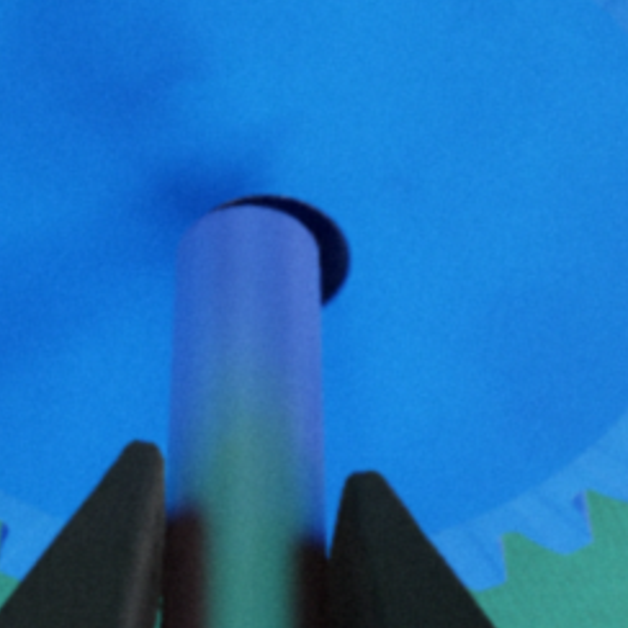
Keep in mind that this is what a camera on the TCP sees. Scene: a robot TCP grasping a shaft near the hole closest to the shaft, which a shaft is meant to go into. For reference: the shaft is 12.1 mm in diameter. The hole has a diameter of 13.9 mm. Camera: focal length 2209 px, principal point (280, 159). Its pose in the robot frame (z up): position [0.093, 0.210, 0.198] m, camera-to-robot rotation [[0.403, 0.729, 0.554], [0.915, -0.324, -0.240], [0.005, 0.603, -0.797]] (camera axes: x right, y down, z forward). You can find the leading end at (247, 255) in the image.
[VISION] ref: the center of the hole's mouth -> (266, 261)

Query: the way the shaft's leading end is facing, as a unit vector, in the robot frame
[-0.07, 0.03, -1.00]
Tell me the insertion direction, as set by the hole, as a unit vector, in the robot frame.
[0.00, 0.00, -1.00]
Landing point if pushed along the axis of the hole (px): (247, 204)
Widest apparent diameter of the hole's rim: 157 px
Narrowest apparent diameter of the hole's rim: 121 px
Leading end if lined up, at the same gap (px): (266, 312)
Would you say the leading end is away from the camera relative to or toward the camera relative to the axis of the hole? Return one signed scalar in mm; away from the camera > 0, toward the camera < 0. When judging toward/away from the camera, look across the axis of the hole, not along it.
-6.4
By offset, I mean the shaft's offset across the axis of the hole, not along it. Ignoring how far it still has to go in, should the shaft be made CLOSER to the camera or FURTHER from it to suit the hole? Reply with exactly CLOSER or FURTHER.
FURTHER
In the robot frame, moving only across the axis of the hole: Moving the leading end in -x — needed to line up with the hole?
No
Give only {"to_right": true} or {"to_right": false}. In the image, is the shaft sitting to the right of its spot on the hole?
{"to_right": false}
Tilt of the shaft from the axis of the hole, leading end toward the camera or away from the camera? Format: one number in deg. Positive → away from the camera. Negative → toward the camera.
-4.4
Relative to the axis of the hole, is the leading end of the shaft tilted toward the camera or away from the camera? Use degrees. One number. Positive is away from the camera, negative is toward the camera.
-4.4
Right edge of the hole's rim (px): (345, 262)
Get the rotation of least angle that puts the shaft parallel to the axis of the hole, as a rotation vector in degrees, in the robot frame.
[-2, -4, 0]
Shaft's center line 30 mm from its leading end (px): (245, 536)
